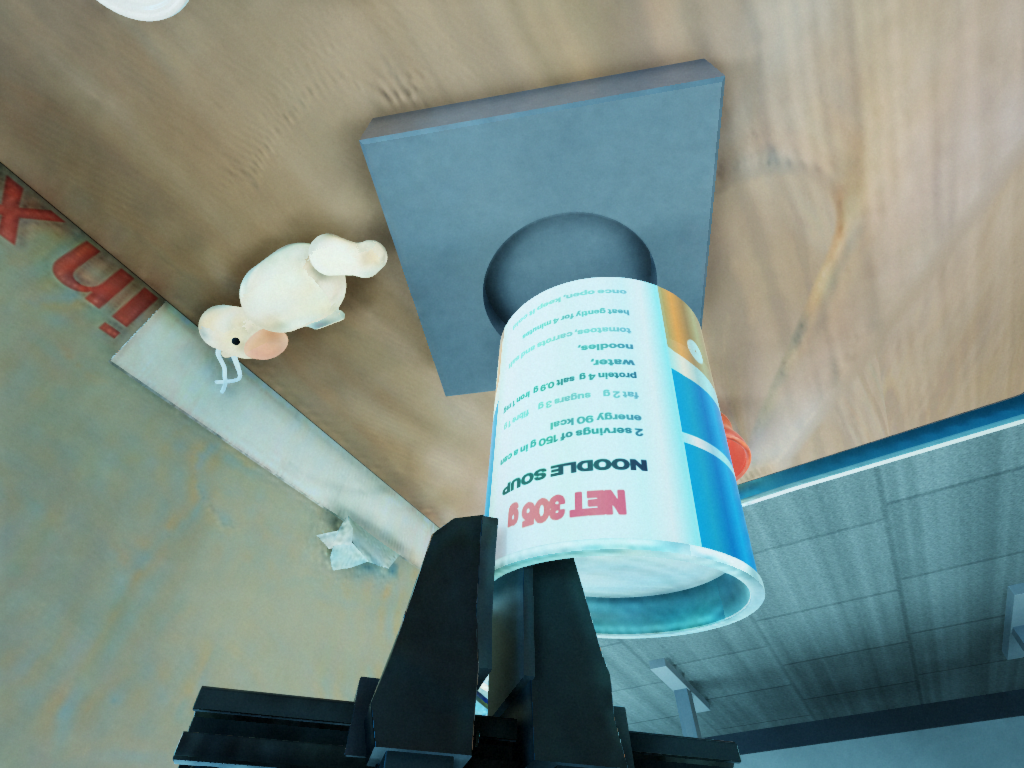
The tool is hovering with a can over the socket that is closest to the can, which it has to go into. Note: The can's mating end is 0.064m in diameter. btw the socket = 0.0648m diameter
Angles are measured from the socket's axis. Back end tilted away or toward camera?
away
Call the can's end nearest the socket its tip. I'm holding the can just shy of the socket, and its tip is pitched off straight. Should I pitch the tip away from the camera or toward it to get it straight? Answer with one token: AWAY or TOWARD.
AWAY
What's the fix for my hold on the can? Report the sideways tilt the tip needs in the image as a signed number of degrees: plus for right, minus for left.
-5.2°
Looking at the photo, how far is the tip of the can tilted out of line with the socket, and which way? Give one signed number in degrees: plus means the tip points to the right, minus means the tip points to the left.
5.2°
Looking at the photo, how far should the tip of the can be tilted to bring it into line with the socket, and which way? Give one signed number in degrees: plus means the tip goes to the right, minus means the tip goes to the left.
-5.2°
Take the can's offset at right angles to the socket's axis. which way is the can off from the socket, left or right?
right
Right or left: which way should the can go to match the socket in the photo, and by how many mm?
Left, 6 mm
